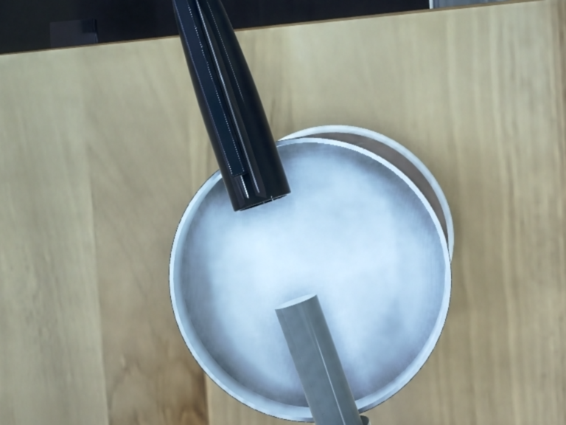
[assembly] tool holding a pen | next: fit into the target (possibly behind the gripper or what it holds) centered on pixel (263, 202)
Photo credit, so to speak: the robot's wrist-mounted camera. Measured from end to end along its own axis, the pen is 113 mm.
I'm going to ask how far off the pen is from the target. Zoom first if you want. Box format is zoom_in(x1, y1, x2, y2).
zoom_in(110, 105, 430, 425)
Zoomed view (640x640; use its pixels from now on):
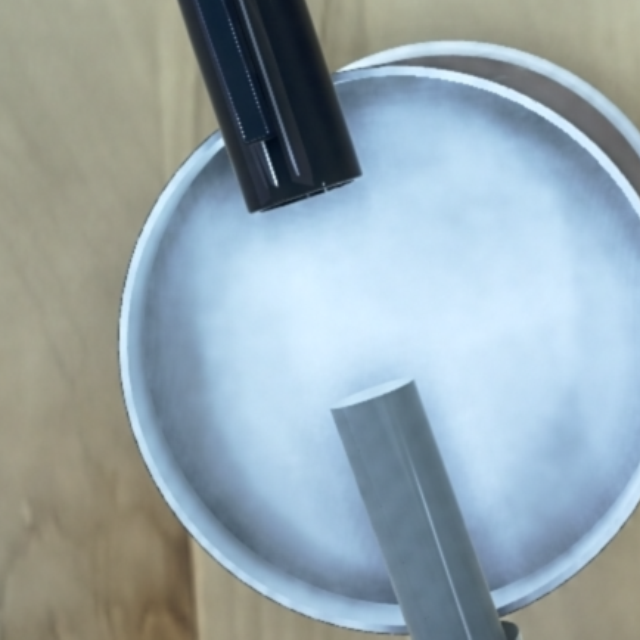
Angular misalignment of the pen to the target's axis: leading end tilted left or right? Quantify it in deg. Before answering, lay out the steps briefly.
Leading end at [371, 392]
20 mm back along its center line: [439, 583]
If it were straight, that would be at [436, 583]
The difference has a component of 3.1 px right
At about 10.08 px/mm, that's 3.1 / 10.08 = 0.3 mm
Its back end leans asin(0.3 / 20) = 1° that way, so its leading end points left
Answer: Left, 1°
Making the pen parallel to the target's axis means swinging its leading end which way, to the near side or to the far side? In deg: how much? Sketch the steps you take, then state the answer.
If it were straight, the pen would be seen about 98° from end-on
It's seen about 97° from end-on
Its back end leans 98 - 97 = 1° to the near side, so its leading end points to the far side
Answer: Near side, 1°
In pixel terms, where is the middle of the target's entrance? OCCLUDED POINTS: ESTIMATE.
[306, 196]
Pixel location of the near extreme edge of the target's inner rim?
[306, 194]
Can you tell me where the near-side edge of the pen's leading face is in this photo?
[373, 397]
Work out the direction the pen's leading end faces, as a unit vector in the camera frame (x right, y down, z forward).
[-0.33, -0.94, 0.03]
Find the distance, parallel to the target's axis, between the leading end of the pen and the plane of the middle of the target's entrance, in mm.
20.7 mm
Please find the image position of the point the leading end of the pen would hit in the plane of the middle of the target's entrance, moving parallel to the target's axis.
[305, 195]
